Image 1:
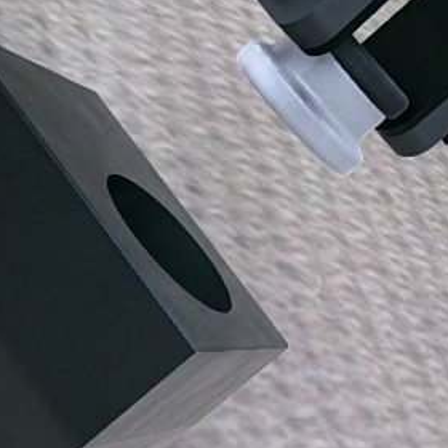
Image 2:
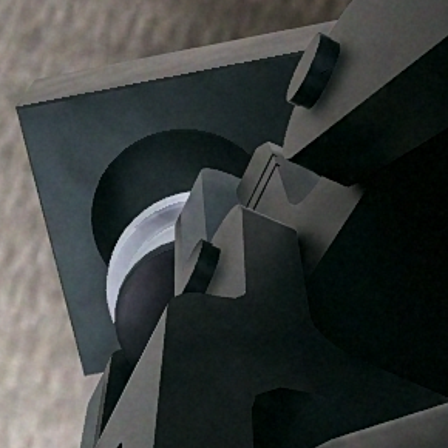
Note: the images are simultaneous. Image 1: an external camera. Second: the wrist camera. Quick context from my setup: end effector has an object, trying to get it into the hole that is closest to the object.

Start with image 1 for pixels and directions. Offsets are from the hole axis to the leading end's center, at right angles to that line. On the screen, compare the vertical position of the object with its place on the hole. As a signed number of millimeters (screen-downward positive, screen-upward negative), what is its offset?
-2.4 mm

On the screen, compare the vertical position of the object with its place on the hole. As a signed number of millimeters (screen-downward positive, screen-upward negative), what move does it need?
+2.4 mm

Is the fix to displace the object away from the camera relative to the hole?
No

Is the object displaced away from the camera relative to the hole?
Yes

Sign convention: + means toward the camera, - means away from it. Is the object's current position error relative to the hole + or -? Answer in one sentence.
The error is -.
